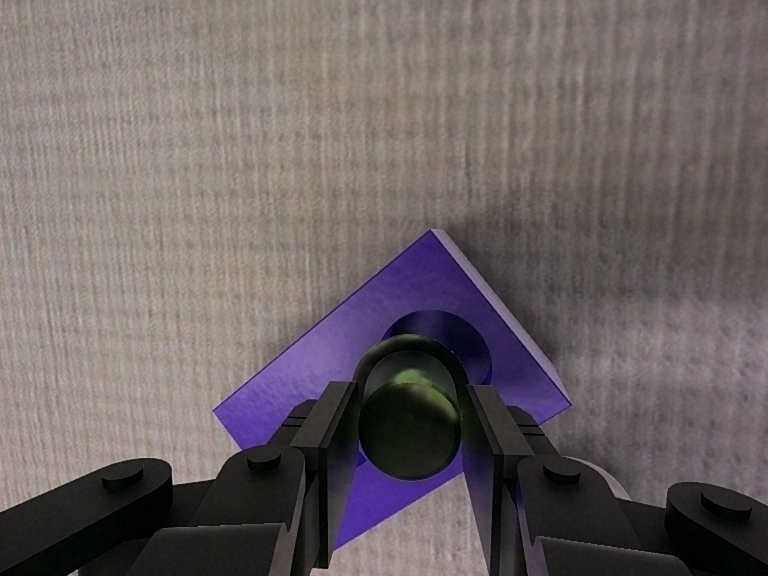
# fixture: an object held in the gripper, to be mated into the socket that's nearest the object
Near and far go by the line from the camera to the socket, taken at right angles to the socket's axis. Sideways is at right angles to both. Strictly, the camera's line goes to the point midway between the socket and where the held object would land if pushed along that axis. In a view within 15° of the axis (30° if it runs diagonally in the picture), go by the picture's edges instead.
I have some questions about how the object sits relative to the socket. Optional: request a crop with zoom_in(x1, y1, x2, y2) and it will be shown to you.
zoom_in(290, 230, 550, 490)
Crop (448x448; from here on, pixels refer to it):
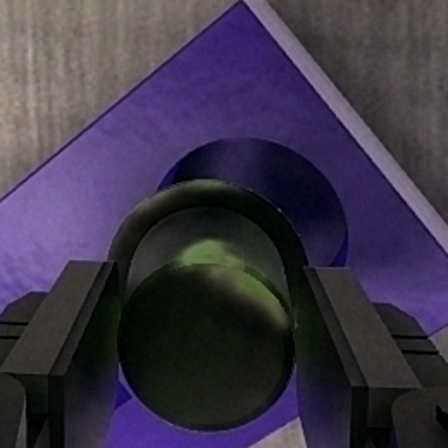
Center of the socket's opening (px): (245, 235)
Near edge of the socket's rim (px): (286, 146)
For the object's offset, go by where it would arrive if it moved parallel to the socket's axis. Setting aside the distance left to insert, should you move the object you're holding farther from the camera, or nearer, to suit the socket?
Nearer
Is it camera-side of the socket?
No.
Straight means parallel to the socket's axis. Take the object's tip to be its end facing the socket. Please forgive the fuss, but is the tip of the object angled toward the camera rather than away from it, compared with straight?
No
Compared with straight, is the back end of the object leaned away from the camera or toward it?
Toward the camera
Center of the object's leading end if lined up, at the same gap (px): (234, 260)
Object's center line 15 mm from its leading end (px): (206, 311)
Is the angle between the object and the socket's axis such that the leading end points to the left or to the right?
Left
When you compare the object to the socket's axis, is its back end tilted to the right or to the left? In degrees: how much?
Right, 8°
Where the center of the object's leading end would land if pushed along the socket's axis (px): (219, 253)
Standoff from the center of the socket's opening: 13.1 mm
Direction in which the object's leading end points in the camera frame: [0.06, -0.07, 1.00]
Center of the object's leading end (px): (206, 279)
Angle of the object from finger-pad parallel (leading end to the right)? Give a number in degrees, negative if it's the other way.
0
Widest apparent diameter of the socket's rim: 204 px
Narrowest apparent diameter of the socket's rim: 189 px
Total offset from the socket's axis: 6.0 mm
